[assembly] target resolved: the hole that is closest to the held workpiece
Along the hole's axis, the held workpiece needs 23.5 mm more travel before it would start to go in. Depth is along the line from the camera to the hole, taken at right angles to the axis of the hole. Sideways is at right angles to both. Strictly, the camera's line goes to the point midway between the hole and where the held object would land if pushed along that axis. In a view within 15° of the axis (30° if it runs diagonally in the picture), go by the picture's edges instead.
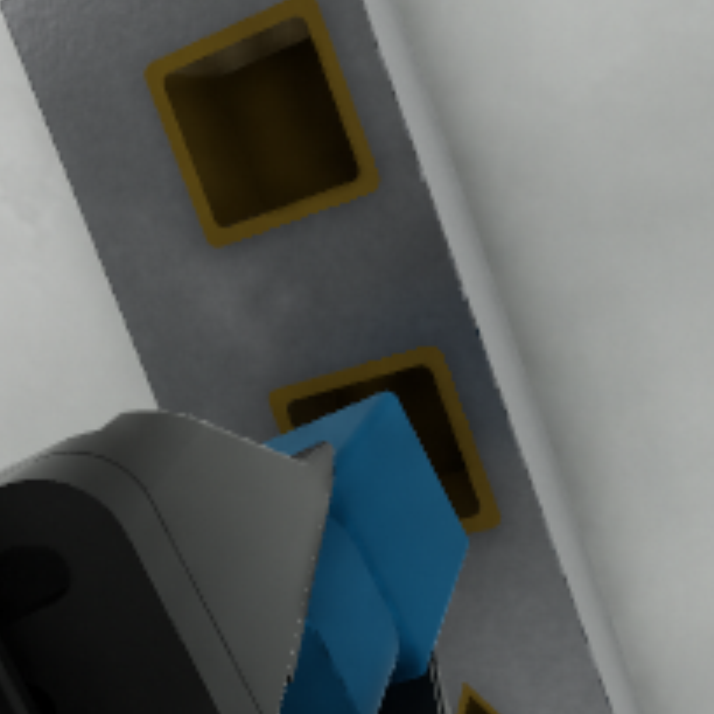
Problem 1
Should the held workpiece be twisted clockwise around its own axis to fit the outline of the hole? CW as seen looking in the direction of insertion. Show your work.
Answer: Across its leading end, its midline runs from (316, 419) to (395, 574)
Matched to the hole, that would run from (326, 415) to (385, 577)
So it's rolled about 7° counterclockwise
Final answer: yes

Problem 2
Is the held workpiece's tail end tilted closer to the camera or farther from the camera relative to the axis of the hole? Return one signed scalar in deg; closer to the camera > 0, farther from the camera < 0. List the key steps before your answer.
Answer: If it were straight, the held workpiece would be seen about 30° from end-on
It's seen about 29° from end-on
Its tail end leans 30 - 29 = 1° closer to the camera, so its leading end points farther from the camera
Final answer: 1

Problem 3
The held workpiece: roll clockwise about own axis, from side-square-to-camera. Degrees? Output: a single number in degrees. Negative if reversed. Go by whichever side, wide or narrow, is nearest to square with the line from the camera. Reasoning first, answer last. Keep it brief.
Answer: Across its leading end, its midline runs from (316, 419) to (395, 574)
Square to the camera, that would run from (284, 447) to (431, 548)
So it's rolled about 32° clockwise
Final answer: 32

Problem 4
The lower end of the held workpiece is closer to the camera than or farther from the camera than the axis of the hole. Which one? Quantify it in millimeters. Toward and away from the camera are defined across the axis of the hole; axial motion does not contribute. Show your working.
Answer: Leading end at (356, 497), hole at (381, 457)
Gap along the axis ≈ 23.5 mm
Pushed straight in, it lands at (386, 448)
Its miss has a component of 10.5 px closer to the camera
Scale that way ≈ 4.24 px/mm
Offset = 10.5 / 4.24 = 2.5 mm
Final answer: 2.5 mm closer

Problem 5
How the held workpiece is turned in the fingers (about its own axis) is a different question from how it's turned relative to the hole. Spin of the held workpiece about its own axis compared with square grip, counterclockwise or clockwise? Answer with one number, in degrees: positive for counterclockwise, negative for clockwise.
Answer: 1

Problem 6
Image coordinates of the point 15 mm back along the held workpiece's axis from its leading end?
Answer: (332, 534)

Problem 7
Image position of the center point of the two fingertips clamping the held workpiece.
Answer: (345, 570)

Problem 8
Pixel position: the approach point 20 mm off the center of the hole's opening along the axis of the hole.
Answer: (355, 499)
